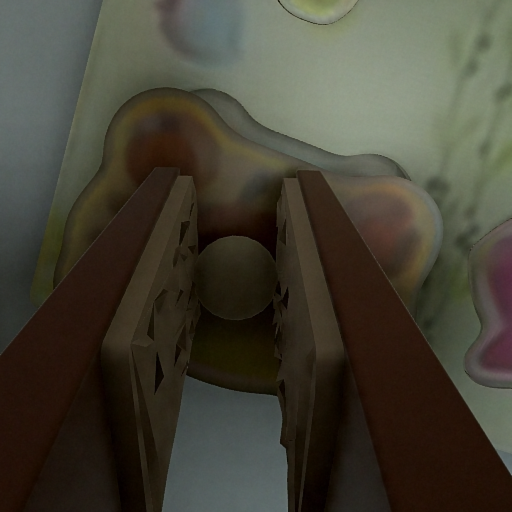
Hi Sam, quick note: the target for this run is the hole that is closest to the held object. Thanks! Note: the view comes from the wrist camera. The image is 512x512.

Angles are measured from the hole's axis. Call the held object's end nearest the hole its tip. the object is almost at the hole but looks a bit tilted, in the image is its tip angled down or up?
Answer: its tip is angled down.
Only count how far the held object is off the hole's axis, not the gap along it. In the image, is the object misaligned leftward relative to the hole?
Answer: Yes
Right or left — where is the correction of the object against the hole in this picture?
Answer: Right
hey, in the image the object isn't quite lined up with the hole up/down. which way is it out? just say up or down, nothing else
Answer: down
